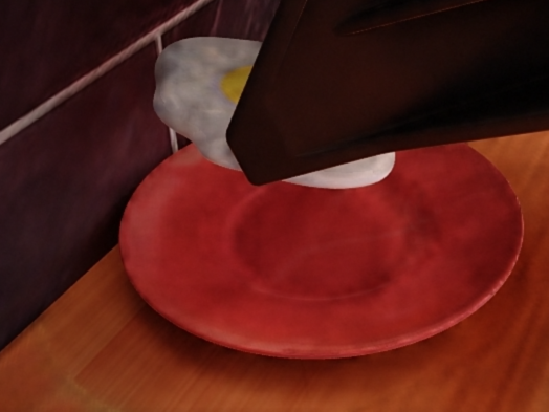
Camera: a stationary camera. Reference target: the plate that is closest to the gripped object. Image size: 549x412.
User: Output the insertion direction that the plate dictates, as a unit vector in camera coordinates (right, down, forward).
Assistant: [0.06, 0.84, 0.53]

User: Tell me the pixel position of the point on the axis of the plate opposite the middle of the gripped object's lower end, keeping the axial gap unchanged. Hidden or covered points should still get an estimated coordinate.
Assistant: x=315, y=103

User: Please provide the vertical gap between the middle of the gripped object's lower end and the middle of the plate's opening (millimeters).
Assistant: 28.4

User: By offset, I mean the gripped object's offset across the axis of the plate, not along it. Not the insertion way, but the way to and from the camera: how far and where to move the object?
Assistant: 4.7 mm farther from the camera

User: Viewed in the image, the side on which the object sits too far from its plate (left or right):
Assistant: Left

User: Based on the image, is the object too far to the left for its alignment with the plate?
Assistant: Yes

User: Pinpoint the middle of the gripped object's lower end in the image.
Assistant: x=269, y=116

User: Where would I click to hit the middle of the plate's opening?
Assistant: x=321, y=206

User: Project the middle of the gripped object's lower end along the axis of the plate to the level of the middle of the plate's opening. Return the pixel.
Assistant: x=278, y=221

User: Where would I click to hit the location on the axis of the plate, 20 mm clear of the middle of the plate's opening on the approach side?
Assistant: x=317, y=135

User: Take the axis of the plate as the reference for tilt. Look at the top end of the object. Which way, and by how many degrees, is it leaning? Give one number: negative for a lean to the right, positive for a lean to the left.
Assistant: -17°
